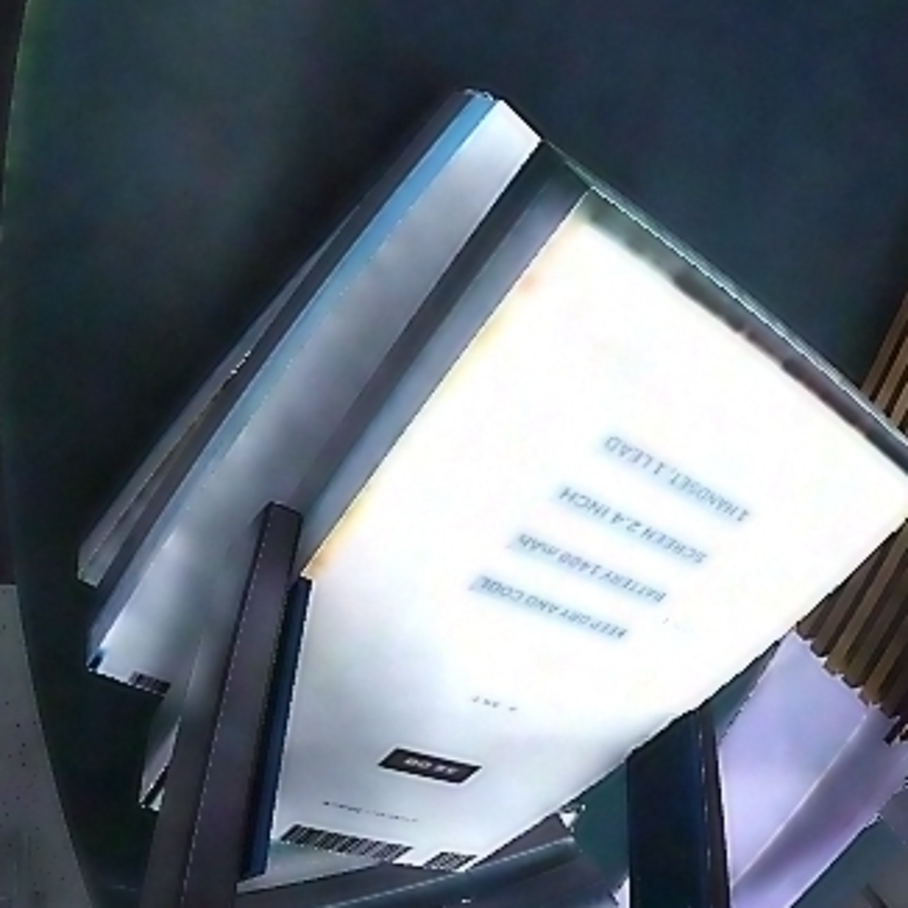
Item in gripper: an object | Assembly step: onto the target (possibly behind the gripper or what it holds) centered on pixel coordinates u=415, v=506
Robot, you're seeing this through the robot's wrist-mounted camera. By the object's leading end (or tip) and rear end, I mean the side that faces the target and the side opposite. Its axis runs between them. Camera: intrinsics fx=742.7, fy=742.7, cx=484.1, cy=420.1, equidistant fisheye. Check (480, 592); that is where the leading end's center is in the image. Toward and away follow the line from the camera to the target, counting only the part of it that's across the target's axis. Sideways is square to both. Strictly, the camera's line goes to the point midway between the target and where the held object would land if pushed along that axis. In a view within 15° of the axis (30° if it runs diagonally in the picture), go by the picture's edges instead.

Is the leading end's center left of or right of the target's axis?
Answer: right

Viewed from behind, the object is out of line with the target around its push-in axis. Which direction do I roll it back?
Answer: Clockwise

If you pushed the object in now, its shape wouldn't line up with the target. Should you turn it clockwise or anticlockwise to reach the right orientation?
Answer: Turn it clockwise.

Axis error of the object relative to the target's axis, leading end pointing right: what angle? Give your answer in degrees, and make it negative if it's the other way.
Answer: 14

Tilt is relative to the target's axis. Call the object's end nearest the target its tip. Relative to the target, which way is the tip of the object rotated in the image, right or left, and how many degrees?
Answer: Right, 14 degrees

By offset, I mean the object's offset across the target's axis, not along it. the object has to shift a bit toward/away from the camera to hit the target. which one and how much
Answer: toward, 5.1 mm

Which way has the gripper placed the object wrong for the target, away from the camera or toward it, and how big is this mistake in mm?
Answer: Away from the camera, 5.1 mm.
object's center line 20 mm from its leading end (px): (496, 671)
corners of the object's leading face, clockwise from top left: (542, 137), (876, 405), (450, 796), (150, 718)
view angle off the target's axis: 39°
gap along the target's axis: 27.7 mm
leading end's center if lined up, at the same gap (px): (459, 584)
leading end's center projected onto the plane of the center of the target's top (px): (434, 515)
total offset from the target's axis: 5.7 mm
